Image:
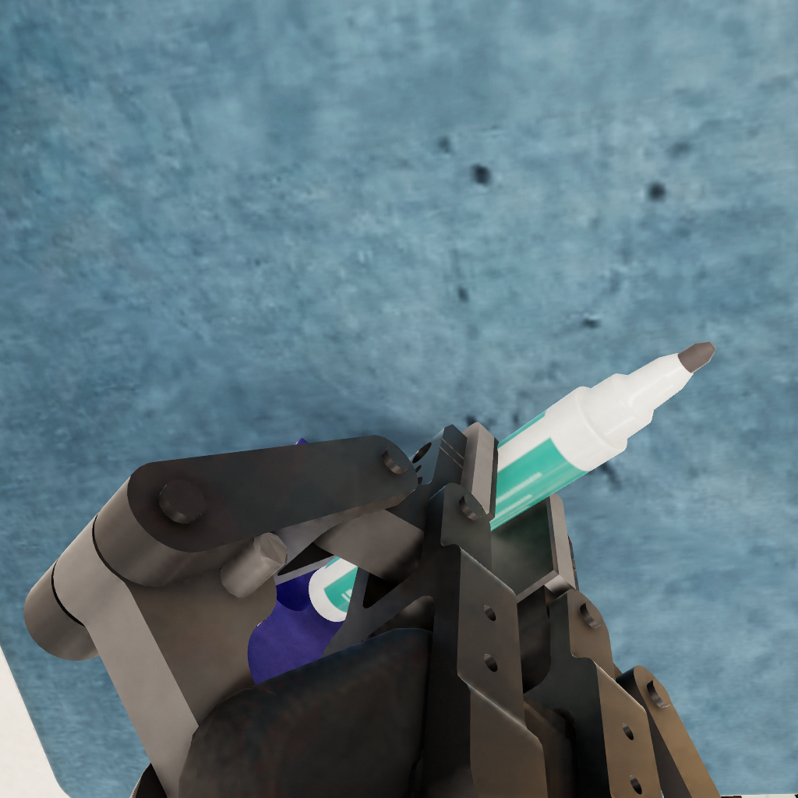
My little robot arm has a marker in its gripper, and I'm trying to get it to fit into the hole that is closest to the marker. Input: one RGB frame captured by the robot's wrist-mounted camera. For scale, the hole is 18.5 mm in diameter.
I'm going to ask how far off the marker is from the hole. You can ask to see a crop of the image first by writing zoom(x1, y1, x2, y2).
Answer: zoom(220, 540, 420, 740)
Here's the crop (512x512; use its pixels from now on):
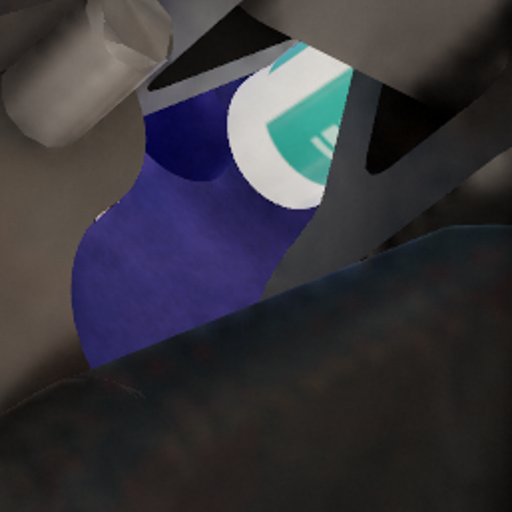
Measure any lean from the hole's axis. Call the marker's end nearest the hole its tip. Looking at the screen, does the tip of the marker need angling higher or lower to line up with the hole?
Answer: Lower
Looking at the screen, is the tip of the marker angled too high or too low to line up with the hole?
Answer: Too high
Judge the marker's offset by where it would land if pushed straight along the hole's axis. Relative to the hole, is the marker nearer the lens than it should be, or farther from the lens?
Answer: Nearer
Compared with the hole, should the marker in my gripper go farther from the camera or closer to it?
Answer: It should go farther from the camera.
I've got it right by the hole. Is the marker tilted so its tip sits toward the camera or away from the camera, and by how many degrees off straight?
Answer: Tip away from the camera, 15.0°
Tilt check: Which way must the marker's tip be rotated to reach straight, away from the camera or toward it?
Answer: The tip must be rotated 15.0° toward the camera.
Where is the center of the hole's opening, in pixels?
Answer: (176, 115)
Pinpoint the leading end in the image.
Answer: (285, 139)
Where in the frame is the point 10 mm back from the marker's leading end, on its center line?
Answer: (334, 107)
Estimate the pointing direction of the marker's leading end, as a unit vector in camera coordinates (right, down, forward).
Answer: [-0.63, 0.54, 0.57]
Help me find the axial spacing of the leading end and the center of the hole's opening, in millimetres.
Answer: 11.8
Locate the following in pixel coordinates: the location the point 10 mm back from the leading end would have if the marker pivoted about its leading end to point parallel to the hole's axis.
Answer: (340, 92)
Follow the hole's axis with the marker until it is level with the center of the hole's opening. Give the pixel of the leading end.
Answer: (222, 194)
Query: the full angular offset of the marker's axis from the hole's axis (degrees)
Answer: 15.7
